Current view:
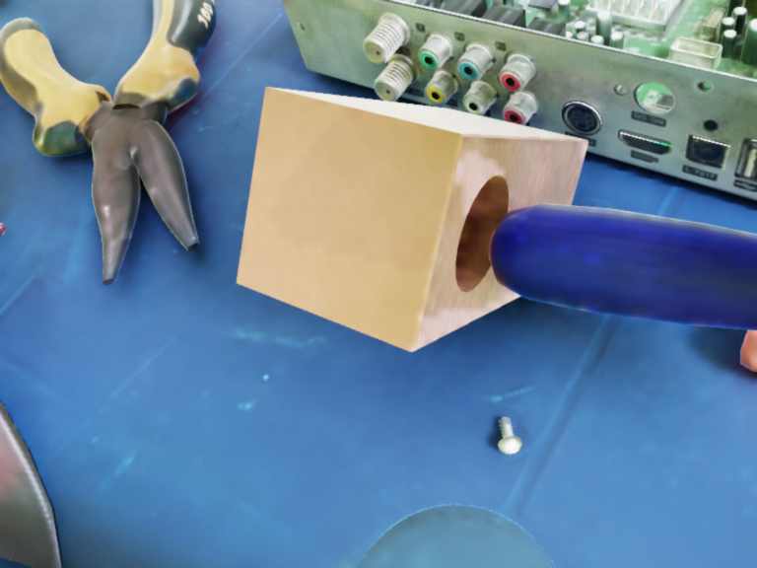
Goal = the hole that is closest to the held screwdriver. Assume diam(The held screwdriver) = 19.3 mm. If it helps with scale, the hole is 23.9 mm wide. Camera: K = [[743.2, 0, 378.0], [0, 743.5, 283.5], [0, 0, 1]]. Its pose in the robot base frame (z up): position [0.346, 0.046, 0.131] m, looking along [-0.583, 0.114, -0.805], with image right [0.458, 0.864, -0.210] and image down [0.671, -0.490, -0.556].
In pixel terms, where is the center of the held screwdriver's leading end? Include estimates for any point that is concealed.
(496, 246)
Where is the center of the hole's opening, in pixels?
(483, 234)
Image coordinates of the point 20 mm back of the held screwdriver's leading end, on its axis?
(595, 260)
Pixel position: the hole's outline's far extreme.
(501, 240)
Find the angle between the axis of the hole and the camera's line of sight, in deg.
71
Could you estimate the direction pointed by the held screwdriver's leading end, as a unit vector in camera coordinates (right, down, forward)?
[-0.85, -0.16, 0.51]
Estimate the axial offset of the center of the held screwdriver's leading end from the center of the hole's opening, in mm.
2
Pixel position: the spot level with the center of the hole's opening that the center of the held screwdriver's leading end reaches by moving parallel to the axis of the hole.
(484, 242)
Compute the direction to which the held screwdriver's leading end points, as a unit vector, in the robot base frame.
[-0.79, -0.60, -0.14]
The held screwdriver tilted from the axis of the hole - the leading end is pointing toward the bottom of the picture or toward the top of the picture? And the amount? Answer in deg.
8° down
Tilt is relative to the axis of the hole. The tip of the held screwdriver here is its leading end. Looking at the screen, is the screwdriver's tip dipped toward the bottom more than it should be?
Yes
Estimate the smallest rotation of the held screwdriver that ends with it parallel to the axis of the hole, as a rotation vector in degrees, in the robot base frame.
[-4, 7, -5]
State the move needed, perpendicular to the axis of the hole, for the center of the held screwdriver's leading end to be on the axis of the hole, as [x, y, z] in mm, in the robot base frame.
[0.1, -0.1, 2.8]
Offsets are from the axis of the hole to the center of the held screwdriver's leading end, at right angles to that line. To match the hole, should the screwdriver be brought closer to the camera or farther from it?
Closer
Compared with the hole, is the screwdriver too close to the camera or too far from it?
Too far
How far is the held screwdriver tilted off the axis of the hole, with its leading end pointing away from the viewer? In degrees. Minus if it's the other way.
4
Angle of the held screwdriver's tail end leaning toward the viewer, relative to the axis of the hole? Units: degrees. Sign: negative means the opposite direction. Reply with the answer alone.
4
